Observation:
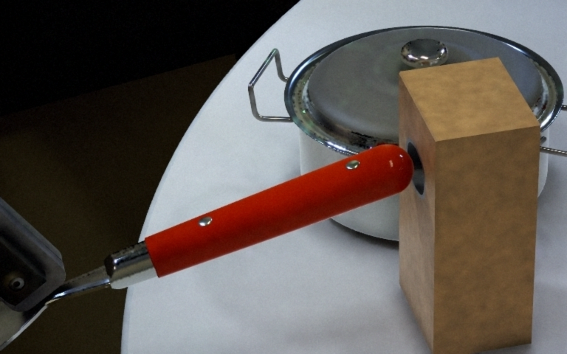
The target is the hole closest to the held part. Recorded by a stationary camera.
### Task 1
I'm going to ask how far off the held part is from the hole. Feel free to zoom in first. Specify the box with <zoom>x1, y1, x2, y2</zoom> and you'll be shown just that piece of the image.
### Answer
<zoom>240, 80, 480, 320</zoom>
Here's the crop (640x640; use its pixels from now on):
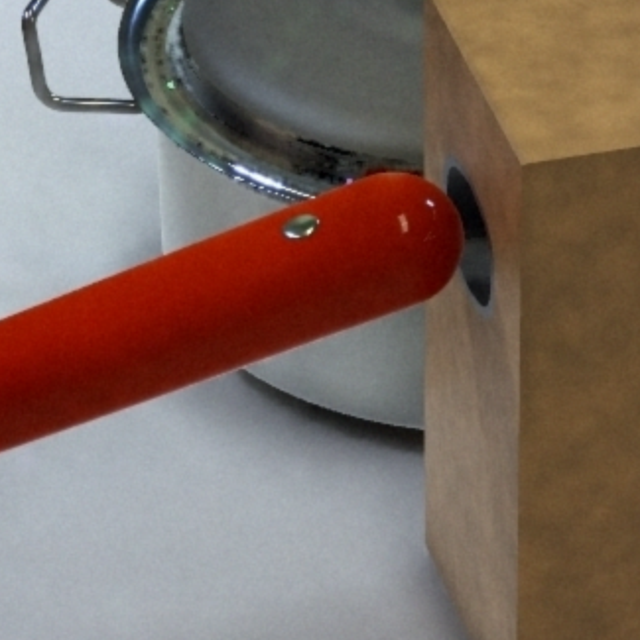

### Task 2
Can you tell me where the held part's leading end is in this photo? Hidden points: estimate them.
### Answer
(459, 215)

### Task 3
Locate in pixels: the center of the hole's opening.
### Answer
(468, 236)

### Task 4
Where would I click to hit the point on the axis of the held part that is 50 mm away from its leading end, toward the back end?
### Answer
(64, 364)

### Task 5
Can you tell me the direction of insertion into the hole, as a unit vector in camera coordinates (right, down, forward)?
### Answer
[0.97, -0.15, 0.17]

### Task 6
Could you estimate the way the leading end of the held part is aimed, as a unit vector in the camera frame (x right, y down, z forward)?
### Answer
[0.93, -0.35, 0.03]

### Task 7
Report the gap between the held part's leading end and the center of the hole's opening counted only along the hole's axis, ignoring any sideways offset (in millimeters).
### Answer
1 mm

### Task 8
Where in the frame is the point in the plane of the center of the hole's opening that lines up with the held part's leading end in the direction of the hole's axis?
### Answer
(470, 213)

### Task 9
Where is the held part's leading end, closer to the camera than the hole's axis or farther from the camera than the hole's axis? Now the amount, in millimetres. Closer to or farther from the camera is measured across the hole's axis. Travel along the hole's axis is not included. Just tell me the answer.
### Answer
closer, 3 mm

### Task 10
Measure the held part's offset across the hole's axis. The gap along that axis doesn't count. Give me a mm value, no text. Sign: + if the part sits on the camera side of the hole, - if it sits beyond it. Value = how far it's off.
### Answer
3

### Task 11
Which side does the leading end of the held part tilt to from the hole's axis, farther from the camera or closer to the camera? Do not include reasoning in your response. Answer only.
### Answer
closer

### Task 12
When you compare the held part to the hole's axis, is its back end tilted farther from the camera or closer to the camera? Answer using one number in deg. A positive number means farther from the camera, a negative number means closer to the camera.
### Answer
8

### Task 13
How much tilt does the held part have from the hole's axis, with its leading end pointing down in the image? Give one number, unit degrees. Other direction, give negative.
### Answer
-12

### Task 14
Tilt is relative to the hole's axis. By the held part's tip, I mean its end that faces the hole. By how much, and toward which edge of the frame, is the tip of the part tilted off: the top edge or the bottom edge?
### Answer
12° toward the top edge

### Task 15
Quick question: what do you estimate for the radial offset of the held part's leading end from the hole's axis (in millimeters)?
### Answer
4 mm
